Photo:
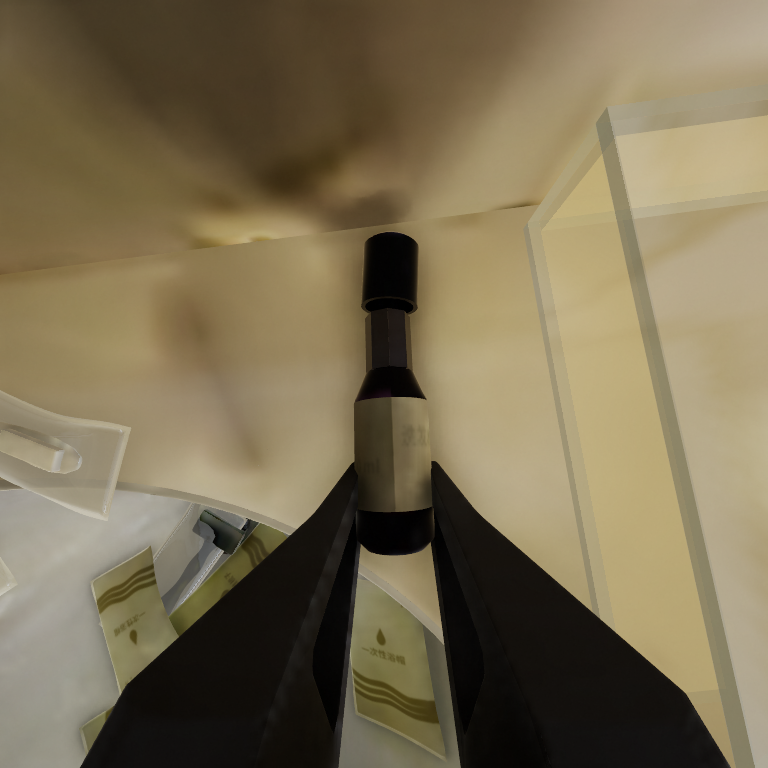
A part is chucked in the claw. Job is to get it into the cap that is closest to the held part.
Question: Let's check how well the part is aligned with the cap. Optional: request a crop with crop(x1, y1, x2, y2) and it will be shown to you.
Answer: crop(270, 260, 480, 470)
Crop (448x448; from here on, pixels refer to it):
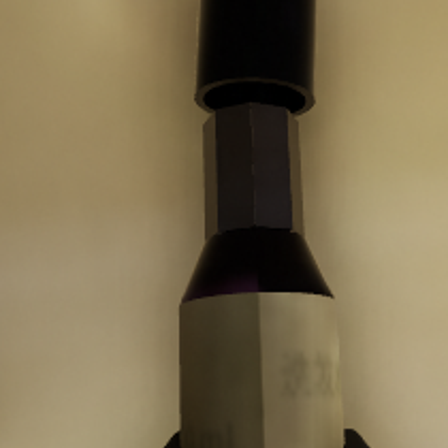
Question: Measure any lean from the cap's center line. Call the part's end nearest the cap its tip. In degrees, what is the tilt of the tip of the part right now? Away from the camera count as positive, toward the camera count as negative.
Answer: +6.1°
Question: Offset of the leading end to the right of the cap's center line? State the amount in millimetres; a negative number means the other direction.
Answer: -1
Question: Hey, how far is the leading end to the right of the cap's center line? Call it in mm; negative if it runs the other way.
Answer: -1
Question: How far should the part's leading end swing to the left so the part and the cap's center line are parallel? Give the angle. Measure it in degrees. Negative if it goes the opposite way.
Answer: -3.6
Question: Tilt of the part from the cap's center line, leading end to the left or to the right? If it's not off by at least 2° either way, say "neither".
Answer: left
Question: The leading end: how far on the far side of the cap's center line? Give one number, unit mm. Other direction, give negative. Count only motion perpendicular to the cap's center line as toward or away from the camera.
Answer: 0
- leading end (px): (250, 123)
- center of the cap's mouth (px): (254, 101)
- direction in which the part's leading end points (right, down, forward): [-0.03, -0.98, 0.22]
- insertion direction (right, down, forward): [0.03, -0.99, 0.11]
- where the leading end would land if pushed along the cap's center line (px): (251, 100)
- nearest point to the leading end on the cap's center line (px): (253, 124)
